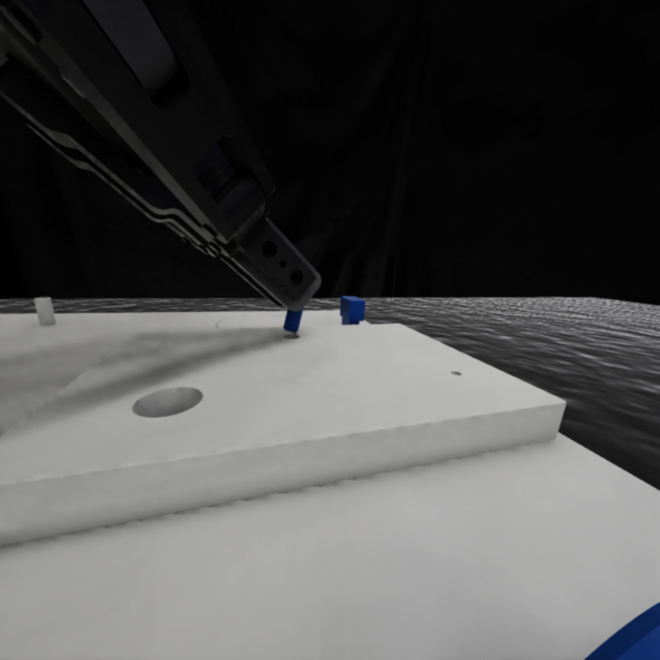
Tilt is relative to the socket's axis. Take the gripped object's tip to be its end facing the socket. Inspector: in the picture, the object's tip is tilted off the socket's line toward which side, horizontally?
Left

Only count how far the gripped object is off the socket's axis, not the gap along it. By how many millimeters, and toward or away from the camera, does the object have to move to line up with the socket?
4 mm toward the camera.
